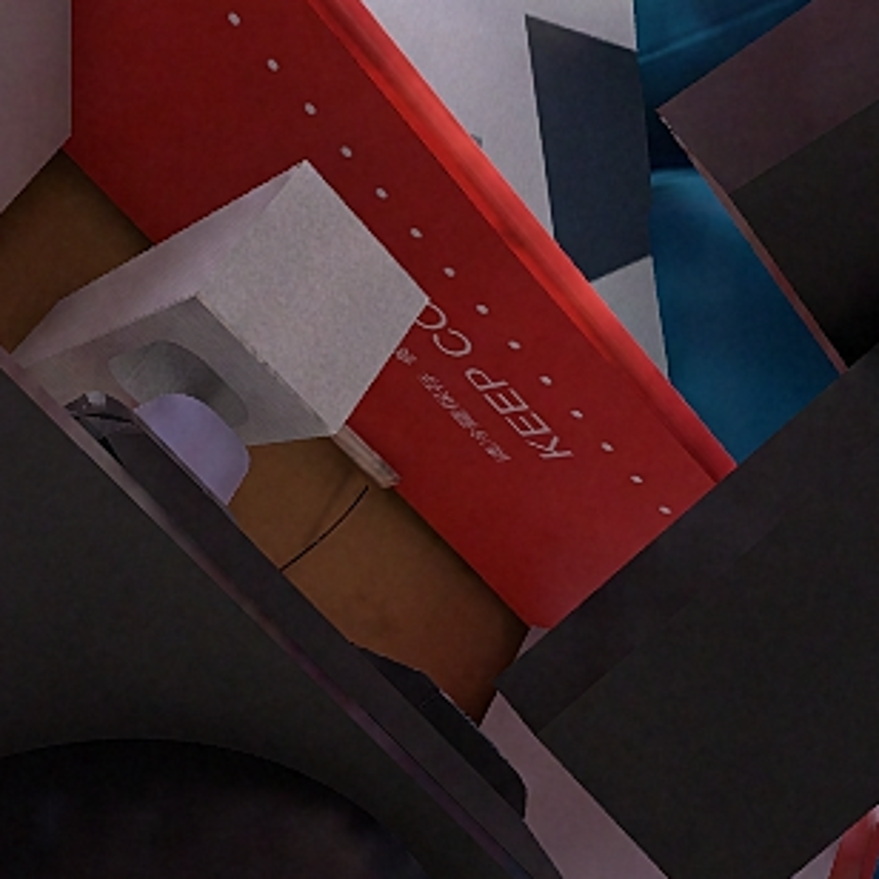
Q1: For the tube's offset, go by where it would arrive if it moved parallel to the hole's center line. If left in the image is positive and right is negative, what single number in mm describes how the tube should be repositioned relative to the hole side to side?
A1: +6 mm
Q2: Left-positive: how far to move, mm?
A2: 6 mm
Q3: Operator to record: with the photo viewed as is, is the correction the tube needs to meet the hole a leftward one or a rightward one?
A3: Leftward
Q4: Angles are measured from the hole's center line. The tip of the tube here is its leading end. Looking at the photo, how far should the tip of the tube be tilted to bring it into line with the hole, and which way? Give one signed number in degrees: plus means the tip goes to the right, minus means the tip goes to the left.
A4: 2°
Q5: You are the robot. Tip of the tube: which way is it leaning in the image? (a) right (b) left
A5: b
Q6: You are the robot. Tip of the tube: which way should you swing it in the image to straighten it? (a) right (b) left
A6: a
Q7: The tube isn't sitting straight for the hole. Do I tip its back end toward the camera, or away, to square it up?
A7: Away
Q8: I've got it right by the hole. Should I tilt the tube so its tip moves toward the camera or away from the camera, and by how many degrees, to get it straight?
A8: Tip toward the camera, 14°
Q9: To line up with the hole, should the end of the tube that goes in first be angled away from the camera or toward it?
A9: toward
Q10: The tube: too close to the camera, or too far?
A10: Too close
